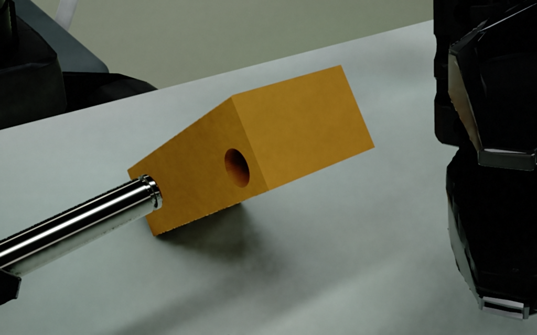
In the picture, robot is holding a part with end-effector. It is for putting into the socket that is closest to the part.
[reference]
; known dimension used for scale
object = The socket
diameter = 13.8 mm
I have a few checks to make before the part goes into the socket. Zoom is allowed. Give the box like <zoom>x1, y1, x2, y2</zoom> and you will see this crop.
<zoom>0, 25, 310, 335</zoom>
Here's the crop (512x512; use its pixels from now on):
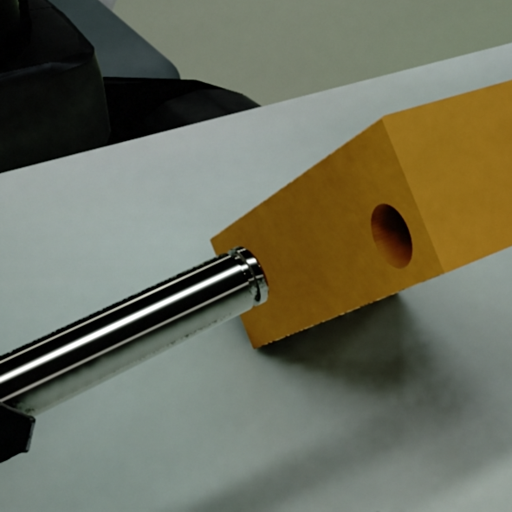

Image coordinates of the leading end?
(252, 273)

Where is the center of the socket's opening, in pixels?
(391, 236)

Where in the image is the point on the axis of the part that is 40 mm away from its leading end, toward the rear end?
(56, 368)

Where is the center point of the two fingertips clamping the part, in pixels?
(9, 415)

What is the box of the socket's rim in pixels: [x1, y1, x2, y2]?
[370, 203, 412, 268]

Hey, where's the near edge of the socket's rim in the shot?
(408, 230)

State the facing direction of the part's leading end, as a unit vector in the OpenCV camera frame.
[0.75, -0.39, 0.53]

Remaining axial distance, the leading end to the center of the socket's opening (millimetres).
27.0 mm

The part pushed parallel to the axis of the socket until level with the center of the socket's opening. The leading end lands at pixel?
(365, 232)

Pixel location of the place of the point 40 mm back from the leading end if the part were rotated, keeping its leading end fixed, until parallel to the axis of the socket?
(49, 346)

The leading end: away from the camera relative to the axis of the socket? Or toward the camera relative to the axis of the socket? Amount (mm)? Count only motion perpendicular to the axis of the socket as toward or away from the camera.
Away, 9.1 mm

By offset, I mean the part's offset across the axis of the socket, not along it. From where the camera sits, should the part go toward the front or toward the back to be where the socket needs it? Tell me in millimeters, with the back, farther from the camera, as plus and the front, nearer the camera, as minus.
-9.1 mm

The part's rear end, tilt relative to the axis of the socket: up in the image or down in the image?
Down

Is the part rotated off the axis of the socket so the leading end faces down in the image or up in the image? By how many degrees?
Up, 6°

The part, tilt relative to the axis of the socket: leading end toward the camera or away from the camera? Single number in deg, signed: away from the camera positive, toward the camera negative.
-2

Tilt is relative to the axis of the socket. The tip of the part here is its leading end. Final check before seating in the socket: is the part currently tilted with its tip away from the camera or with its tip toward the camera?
It is tilted with its tip 2° toward the camera.
